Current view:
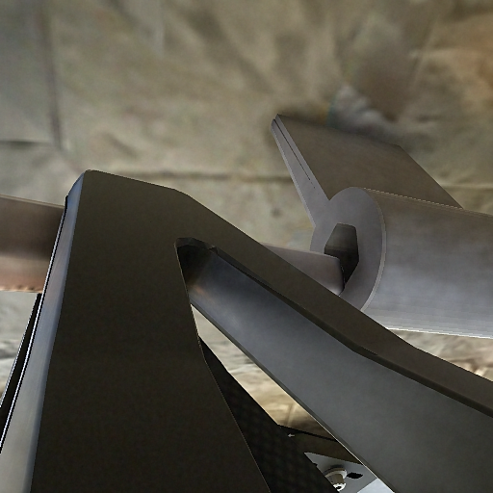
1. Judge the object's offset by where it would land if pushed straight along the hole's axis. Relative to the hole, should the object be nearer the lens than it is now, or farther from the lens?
Farther

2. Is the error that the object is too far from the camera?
No

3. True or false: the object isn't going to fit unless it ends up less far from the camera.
False

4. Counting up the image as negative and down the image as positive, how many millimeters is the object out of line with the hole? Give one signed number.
+5 mm

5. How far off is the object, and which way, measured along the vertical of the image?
5 mm toward the bottom

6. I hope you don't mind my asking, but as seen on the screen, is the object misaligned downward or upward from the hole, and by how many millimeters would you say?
Downward, 5 mm

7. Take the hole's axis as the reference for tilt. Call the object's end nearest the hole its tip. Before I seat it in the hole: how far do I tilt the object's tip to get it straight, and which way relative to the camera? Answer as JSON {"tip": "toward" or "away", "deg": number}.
{"tip": "toward", "deg": 23}

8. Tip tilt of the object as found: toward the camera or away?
As found, the tip is tilted 23° away from the camera.
